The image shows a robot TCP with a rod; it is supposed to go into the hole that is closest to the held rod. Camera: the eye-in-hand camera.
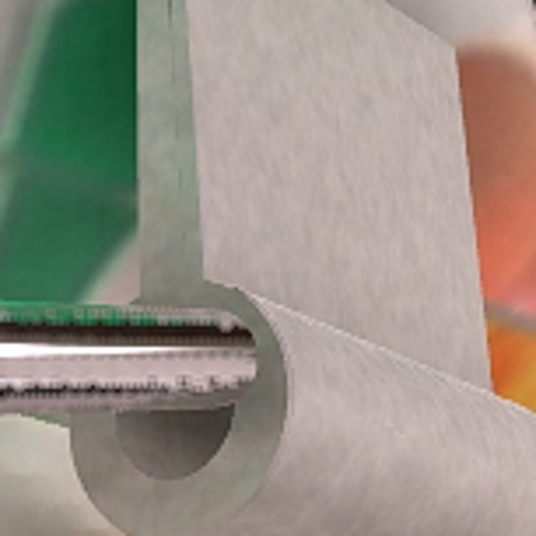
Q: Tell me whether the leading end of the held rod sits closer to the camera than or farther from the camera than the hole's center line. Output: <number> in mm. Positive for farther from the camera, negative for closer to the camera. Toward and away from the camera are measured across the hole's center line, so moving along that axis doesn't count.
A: -4.7
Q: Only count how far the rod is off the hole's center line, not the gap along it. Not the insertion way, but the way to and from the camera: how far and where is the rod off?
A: 4.7 mm too close to the camera
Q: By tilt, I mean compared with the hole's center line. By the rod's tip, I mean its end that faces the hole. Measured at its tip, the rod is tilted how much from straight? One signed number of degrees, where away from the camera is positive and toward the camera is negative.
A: +8.5°
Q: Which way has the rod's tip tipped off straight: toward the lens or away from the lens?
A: Away from the lens, by 8.5°.
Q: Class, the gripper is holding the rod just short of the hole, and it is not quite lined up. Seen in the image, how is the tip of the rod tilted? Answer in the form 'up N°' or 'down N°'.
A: up 9.8°
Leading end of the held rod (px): [213, 358]
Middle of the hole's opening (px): [174, 409]
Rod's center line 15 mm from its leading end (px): [110, 358]
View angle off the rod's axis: 29.3°
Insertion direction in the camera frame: [0.64, 0.16, 0.75]
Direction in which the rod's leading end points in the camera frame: [0.58, -0.05, 0.81]
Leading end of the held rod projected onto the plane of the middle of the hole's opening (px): [239, 368]
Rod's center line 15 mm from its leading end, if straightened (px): [96, 315]
